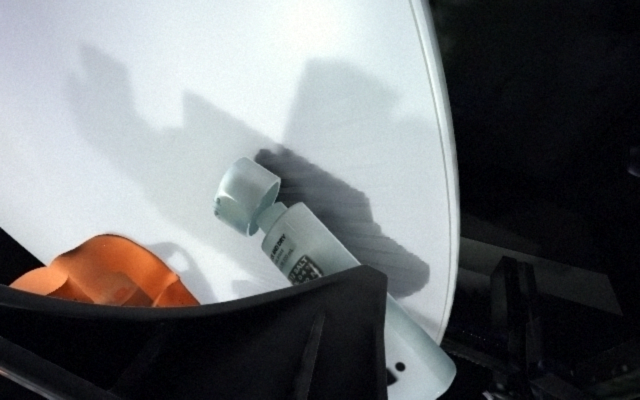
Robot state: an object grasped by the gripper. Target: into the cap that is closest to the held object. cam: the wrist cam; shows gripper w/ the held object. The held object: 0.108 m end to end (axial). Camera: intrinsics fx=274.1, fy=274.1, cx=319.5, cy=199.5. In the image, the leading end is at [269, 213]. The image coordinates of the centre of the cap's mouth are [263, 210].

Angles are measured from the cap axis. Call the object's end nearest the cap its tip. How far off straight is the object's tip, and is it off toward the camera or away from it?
13°, away from the camera
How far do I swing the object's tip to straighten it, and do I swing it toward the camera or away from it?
13°, toward the camera
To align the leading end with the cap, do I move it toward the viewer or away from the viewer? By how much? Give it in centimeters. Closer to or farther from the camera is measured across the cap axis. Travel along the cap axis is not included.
Unclear from this view: somewhere between 0.80 cm toward and 0.30 cm away. A closer look or another angle would help.
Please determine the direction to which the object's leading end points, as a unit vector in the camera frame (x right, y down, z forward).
[-0.67, -0.68, 0.30]
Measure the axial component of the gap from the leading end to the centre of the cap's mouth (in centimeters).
0.41 cm
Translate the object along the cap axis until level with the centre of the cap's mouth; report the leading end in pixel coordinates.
[263, 209]
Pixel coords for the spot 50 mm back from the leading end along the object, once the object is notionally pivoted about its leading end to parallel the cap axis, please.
[346, 262]
